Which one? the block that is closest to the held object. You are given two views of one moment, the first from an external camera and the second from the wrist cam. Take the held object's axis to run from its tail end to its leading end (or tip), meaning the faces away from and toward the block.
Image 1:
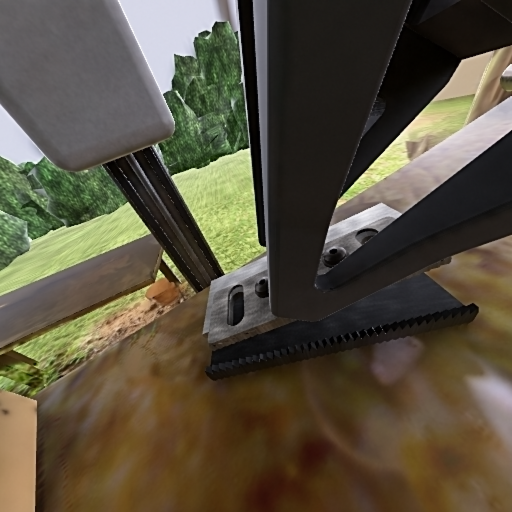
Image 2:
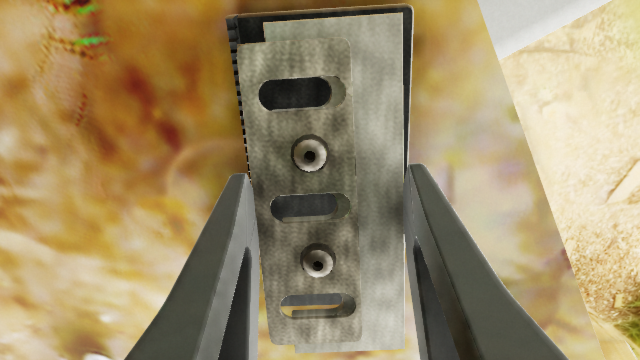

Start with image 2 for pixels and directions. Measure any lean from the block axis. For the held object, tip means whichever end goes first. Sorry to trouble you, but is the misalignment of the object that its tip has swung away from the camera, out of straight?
Yes

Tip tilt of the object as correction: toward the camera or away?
As correction, the tip should be tilted 9.7° toward the camera.

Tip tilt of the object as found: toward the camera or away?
As found, the tip is tilted 9.7° away from the camera.

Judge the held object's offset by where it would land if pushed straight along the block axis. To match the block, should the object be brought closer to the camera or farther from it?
Farther
